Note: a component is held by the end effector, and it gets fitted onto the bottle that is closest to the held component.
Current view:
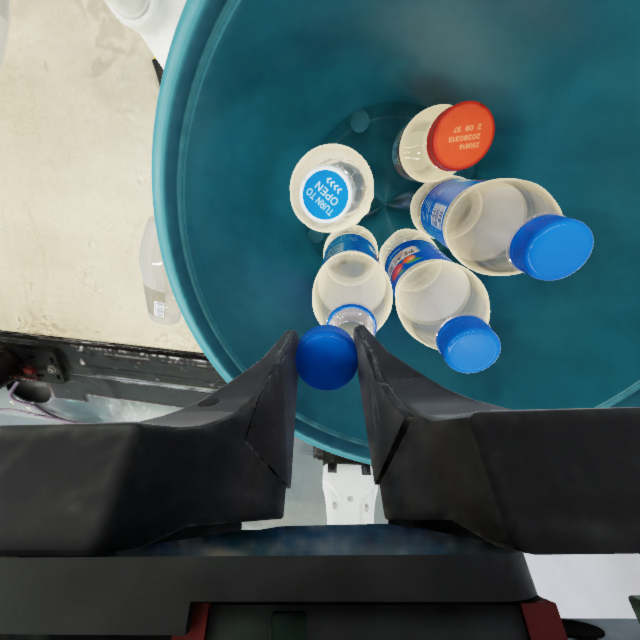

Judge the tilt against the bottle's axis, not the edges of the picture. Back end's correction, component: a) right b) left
b

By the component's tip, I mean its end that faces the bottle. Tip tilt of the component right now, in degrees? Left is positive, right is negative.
+4°

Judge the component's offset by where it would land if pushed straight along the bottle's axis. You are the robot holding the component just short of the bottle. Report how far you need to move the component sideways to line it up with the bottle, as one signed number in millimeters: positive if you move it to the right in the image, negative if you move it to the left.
+13 mm

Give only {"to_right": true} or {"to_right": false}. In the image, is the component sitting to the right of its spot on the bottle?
{"to_right": false}

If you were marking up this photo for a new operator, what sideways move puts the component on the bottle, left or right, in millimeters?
Right, 13 mm

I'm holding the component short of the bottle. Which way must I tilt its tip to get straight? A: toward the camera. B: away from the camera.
A

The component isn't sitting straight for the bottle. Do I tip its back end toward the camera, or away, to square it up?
Away

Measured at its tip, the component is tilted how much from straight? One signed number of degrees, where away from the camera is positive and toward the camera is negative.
+14°

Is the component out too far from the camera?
No

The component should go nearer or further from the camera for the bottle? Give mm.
Further, 3 mm.
